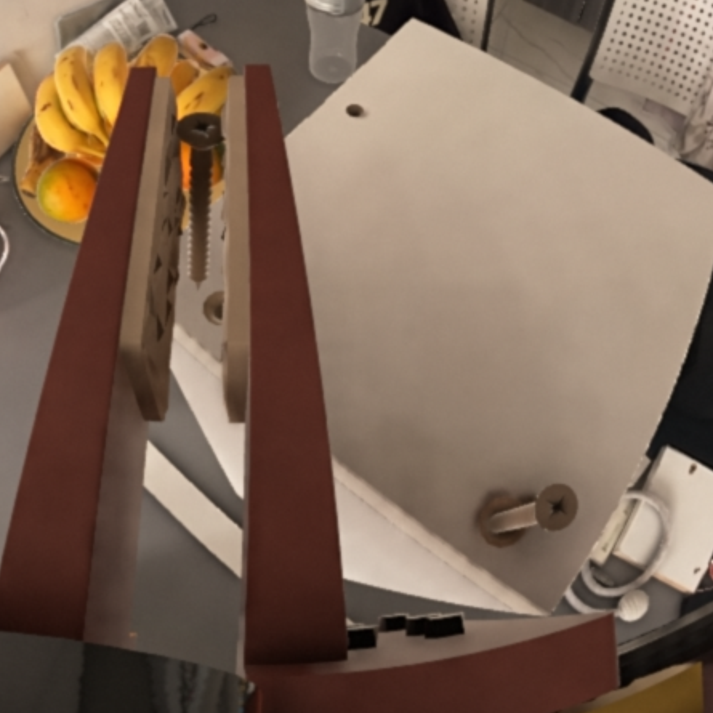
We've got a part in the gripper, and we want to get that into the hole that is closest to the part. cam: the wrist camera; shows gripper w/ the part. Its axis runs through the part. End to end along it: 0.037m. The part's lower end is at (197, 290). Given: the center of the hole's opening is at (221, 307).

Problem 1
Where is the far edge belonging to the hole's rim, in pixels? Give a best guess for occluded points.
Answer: (218, 293)
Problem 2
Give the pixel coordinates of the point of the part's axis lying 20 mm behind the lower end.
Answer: (200, 212)
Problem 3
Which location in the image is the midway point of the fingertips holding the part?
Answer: (203, 133)
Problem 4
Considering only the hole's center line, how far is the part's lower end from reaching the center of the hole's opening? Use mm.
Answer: 13.2 mm
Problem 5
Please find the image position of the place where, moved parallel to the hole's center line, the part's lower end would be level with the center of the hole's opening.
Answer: (205, 319)
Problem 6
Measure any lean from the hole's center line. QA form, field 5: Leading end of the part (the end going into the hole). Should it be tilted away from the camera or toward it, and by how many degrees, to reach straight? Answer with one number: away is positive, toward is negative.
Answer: 8°
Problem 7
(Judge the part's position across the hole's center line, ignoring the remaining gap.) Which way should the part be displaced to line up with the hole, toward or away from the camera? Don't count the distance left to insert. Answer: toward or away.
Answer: away
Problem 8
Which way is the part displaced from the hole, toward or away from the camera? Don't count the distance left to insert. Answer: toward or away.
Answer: toward
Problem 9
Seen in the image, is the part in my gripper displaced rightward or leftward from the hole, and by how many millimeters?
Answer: Leftward, 3.6 mm
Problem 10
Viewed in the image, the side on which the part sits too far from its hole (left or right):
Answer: Left
